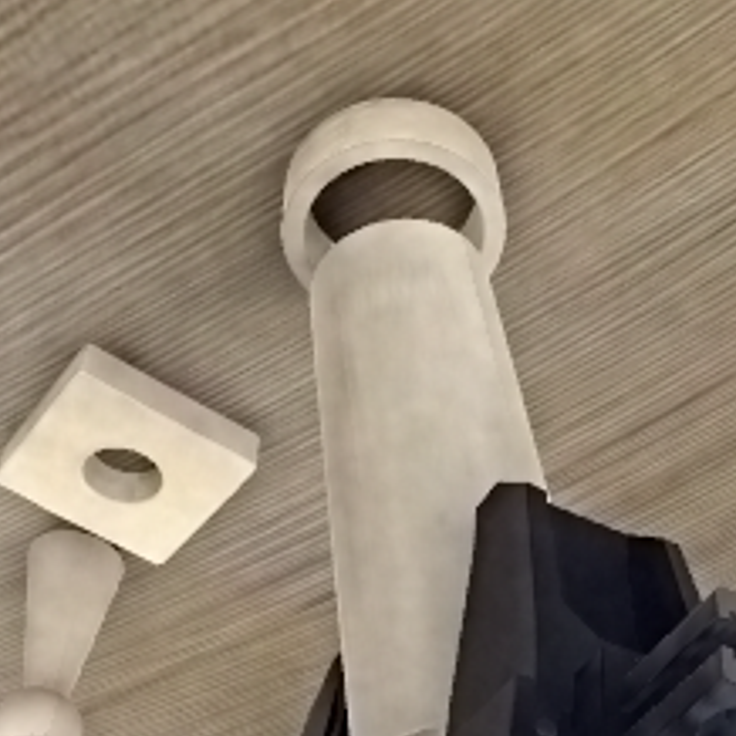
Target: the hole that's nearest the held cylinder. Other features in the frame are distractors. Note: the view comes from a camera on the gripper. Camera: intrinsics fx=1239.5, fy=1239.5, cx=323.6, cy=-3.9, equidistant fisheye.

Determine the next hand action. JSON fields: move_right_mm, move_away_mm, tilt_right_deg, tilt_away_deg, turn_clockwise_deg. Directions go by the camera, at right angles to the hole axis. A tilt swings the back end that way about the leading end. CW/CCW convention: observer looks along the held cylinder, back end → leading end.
{"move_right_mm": -0.4, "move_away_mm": 5.7, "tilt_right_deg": -5, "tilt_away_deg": -3, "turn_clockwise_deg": 0}
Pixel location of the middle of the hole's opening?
(393, 236)
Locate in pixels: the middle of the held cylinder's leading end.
(398, 287)
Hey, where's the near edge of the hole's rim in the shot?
(390, 159)
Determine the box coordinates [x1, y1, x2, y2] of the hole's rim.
[304, 160, 483, 307]
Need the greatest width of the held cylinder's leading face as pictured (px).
179
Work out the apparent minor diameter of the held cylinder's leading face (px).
135
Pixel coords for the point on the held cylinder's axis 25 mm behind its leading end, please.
(417, 392)
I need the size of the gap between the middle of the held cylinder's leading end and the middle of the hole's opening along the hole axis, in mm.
23.2
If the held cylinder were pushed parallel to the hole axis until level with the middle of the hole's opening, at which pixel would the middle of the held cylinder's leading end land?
(394, 210)
